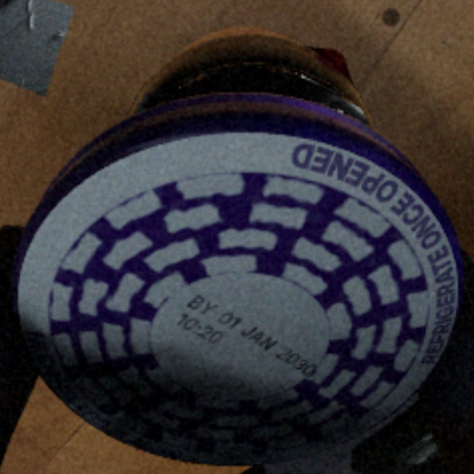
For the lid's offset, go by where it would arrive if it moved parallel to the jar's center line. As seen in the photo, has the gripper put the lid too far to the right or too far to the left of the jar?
It has put it too far to the left.

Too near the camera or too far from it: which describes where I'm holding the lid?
Too far from it.
